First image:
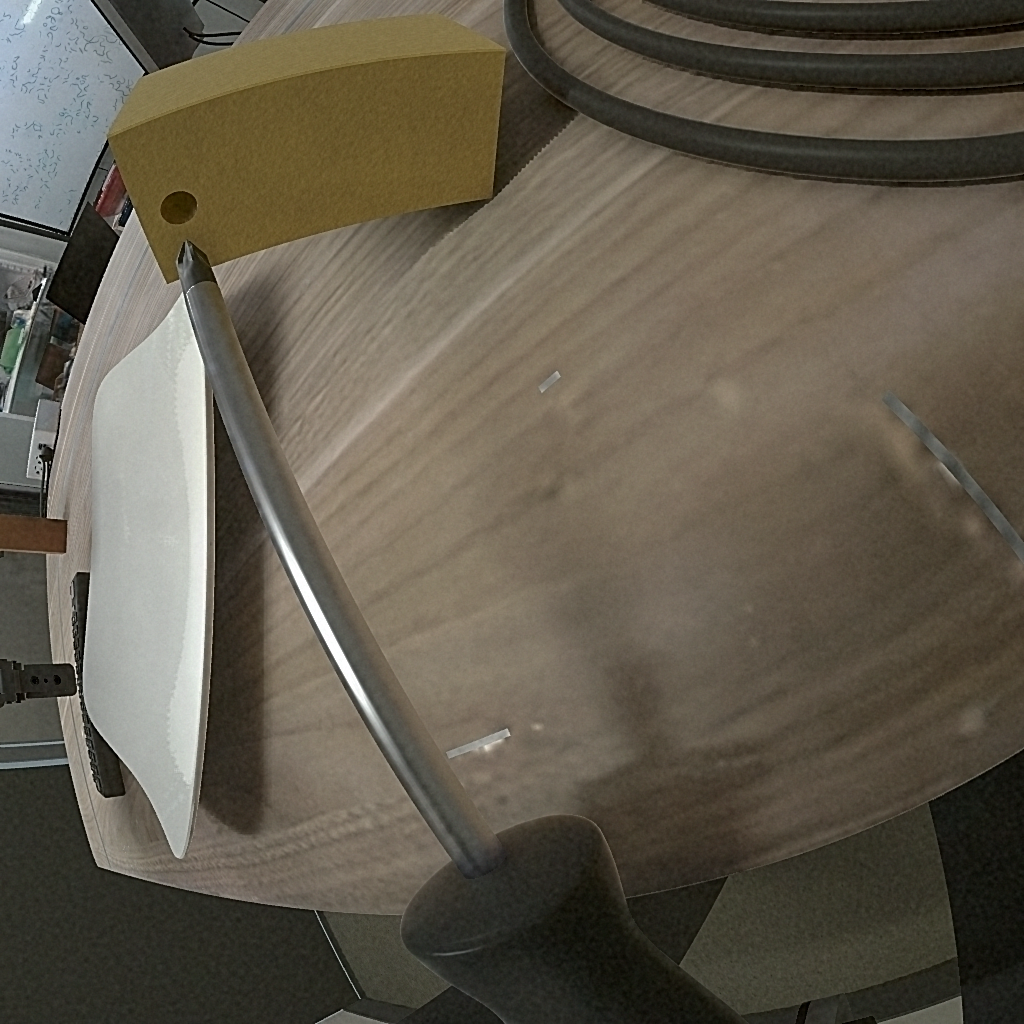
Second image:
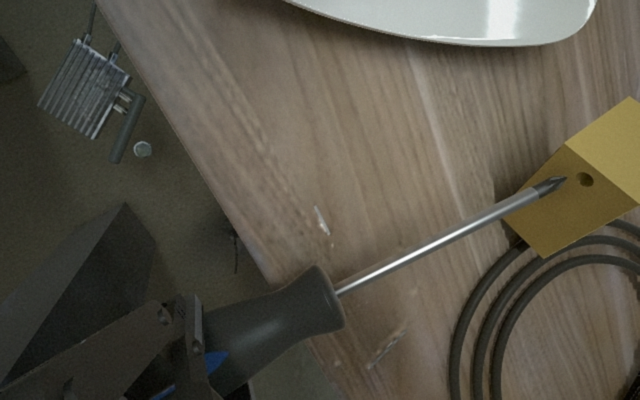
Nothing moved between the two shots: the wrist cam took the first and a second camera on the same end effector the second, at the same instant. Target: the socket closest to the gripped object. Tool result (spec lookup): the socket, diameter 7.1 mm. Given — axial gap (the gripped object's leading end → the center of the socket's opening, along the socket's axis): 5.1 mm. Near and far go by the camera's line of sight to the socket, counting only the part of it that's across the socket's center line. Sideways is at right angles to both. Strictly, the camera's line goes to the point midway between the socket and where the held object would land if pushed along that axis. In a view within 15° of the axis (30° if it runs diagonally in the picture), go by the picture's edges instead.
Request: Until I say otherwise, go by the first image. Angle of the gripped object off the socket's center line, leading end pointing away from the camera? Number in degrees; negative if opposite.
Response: -6

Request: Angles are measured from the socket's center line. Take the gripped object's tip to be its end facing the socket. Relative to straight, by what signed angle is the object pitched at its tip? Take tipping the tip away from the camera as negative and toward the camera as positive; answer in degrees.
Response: +6°

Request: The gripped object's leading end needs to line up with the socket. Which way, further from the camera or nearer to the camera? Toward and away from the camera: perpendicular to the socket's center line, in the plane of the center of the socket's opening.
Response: Nearer

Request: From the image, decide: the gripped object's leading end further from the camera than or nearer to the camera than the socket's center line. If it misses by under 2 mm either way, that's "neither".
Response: Further

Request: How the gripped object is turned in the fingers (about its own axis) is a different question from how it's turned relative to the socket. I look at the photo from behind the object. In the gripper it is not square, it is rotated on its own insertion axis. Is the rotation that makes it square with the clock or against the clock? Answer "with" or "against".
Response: against
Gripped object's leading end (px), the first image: [186, 242]
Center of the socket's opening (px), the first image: [178, 208]
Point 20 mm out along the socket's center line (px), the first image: [173, 266]
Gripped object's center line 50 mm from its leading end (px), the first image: [268, 471]
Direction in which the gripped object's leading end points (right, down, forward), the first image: [-0.51, -0.84, 0.17]
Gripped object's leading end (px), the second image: [566, 177]
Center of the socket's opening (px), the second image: [584, 179]
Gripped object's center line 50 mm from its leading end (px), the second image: [458, 231]
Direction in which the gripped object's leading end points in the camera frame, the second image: [0.89, -0.45, 0.00]
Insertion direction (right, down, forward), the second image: [0.83, -0.52, 0.21]
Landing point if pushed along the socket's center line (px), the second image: [574, 171]
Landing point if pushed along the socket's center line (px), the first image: [187, 228]

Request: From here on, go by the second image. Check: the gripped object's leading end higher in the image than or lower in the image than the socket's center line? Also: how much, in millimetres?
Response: Higher, 4.9 mm
